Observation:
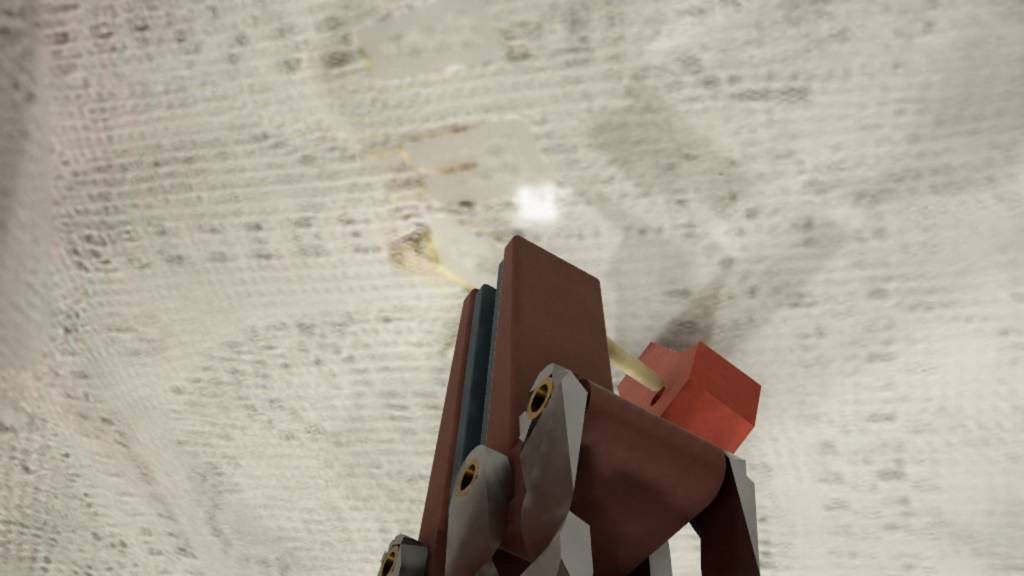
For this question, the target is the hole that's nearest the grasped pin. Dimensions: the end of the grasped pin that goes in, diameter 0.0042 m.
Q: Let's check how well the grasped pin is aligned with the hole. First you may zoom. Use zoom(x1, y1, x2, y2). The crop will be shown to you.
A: zoom(550, 320, 670, 440)
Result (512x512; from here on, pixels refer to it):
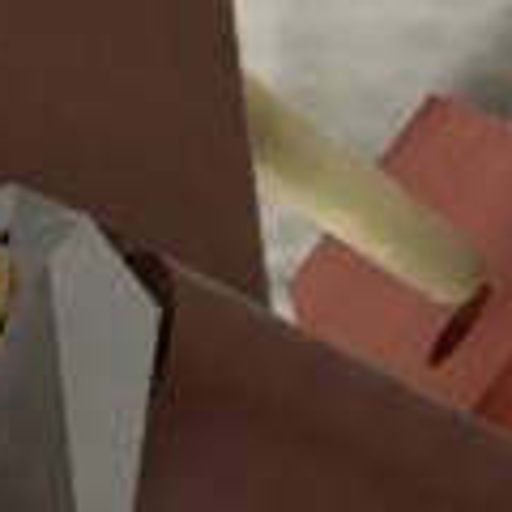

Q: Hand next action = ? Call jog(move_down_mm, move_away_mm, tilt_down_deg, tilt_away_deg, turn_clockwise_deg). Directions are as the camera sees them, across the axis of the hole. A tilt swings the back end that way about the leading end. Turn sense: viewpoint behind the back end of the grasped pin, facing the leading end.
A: jog(2.0, 0.0, -1, 13, 0)
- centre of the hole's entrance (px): (459, 325)
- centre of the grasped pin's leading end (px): (470, 283)
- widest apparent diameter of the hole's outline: 102 px
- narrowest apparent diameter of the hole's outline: 23 px
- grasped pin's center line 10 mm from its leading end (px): (318, 176)
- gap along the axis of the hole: 0.8 mm
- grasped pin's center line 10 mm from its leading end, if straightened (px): (310, 166)
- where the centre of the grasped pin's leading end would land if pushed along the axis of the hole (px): (483, 293)
